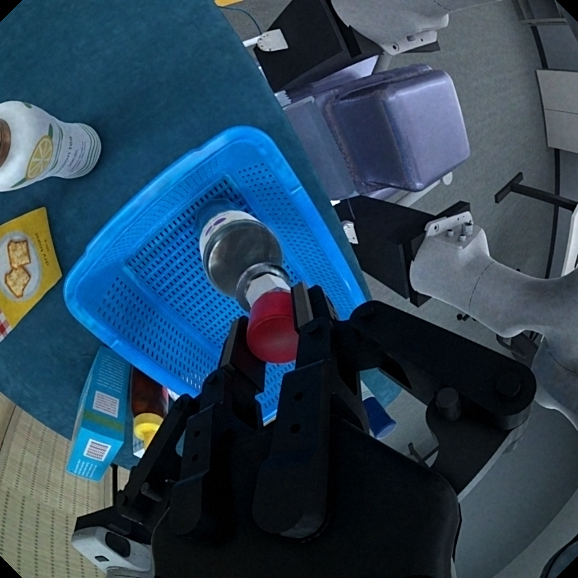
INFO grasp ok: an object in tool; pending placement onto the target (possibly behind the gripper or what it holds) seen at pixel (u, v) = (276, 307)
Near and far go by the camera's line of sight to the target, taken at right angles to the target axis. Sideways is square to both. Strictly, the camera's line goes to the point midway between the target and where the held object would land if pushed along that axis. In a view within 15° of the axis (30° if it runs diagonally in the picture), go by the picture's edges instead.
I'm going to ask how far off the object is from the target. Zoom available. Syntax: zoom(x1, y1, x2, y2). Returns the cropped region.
zoom(220, 270, 320, 370)
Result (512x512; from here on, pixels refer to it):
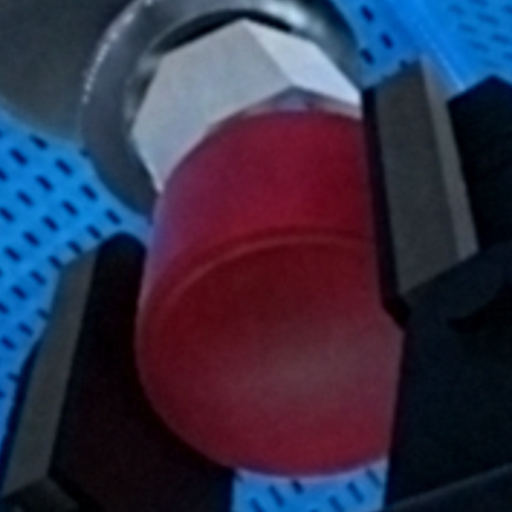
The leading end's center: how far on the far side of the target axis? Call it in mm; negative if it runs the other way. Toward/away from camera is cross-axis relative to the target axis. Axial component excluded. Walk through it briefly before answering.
Leading end at (299, 239), target at (287, 192)
Gap along the axis ≈ 5.2 mm
Pushed straight on, it lands at (282, 213)
Its miss has a component of 15.2 px to the far side
Scale that way ≈ 7.9 px/mm
Offset = 15.2 / 7.9 = 1.9 mm
Answer: +1.9
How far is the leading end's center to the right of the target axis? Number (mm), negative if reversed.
-1.6
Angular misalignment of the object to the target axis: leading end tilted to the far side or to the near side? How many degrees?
9° to the far side
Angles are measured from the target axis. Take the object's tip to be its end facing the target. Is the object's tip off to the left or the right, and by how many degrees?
The right, 17°
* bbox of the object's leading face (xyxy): [151, 108, 446, 356]
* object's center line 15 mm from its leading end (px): (301, 326)
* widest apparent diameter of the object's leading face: 294 px
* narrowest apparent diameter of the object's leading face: 246 px
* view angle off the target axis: 35°
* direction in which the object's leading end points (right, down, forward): [-0.04, -0.45, 0.89]
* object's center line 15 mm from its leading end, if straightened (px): (355, 320)
